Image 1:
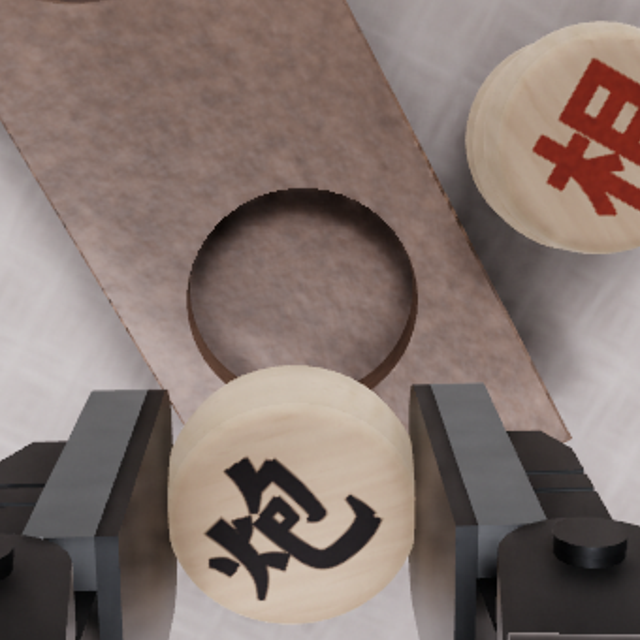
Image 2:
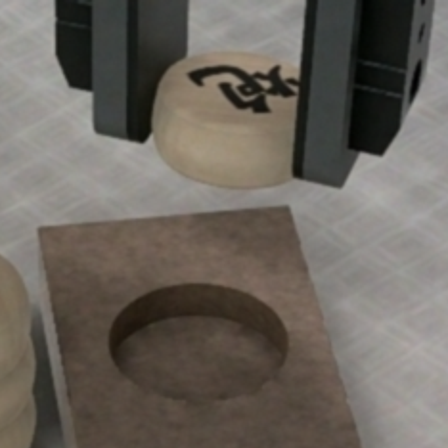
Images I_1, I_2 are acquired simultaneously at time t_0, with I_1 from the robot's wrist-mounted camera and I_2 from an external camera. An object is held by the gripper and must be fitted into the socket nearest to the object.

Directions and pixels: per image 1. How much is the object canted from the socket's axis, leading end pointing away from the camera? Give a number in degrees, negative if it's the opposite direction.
-8

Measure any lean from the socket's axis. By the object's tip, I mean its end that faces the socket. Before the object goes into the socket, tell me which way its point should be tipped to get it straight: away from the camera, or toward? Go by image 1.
Away

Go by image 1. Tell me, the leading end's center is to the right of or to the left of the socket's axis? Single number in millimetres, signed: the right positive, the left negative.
-2.1

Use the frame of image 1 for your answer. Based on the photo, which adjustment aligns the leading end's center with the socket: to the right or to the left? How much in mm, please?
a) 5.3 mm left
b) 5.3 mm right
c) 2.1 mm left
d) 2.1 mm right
d

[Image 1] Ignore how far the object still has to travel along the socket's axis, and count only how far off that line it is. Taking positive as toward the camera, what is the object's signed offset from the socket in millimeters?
-10.1 mm

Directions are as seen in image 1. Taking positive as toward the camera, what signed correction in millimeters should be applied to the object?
+10.1 mm

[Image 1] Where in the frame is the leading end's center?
[293, 468]

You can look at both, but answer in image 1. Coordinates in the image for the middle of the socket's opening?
[303, 302]

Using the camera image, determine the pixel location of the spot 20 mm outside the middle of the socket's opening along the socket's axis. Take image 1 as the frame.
[307, 347]

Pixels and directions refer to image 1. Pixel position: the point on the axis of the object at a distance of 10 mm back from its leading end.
[294, 519]

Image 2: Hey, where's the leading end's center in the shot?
[234, 152]

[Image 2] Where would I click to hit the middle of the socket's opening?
[198, 341]

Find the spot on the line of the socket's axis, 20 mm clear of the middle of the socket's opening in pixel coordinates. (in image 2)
[200, 235]

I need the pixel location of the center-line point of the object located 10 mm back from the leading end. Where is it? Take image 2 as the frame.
[240, 90]

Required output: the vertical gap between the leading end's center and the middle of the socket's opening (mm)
28.1 mm

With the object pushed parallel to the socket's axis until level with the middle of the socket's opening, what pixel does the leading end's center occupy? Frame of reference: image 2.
[230, 301]

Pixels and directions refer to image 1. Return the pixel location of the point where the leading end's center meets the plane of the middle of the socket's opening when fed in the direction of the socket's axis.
[290, 386]

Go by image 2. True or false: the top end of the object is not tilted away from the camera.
False

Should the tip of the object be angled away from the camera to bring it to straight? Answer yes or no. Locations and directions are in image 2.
yes

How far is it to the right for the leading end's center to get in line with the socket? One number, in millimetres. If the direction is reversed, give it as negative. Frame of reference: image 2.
-4.6

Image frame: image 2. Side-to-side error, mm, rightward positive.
4.6 mm

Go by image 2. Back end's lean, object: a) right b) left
a

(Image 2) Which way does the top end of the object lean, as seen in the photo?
Right
